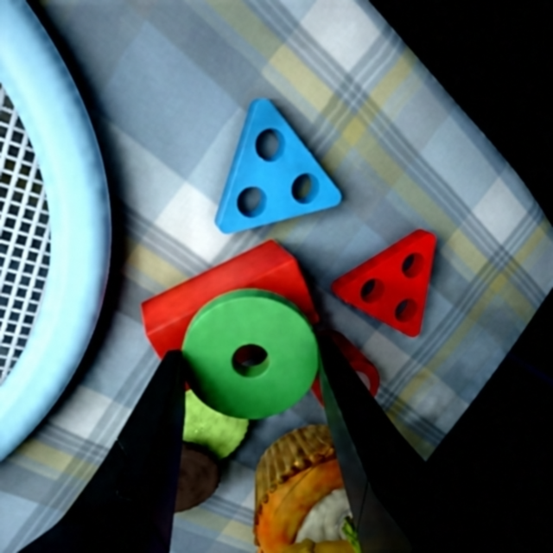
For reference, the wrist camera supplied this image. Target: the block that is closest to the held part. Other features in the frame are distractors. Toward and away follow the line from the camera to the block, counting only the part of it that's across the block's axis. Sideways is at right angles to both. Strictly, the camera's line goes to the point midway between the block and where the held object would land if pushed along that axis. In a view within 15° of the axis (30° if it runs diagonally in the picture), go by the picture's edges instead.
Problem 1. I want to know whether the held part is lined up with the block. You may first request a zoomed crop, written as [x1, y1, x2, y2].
[110, 220, 420, 530]
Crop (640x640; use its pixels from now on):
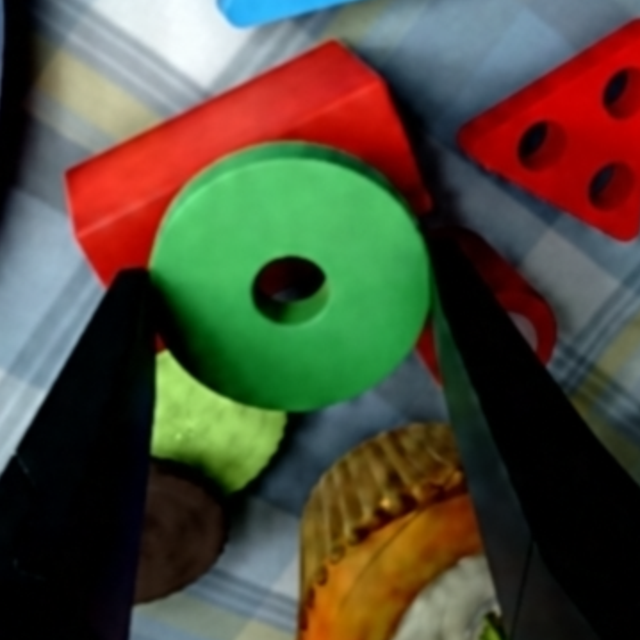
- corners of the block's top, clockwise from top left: (69, 234), (384, 76), (437, 211), (147, 364)
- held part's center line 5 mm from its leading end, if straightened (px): (299, 283)
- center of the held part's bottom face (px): (290, 268)

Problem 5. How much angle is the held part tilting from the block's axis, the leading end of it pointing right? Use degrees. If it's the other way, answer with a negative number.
13

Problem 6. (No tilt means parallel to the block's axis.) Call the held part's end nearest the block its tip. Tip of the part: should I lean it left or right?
Left.
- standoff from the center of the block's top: 16.7 mm
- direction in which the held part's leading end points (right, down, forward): [-0.05, -0.32, 0.95]
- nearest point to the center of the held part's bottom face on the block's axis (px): (289, 266)
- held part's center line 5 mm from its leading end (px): (290, 282)

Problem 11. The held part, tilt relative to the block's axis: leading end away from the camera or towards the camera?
away

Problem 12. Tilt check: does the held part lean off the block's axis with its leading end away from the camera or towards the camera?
away

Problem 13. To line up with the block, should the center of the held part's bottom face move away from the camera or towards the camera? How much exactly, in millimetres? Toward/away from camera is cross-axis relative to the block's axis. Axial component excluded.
0.4 mm towards
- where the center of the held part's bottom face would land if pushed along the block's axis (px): (265, 223)
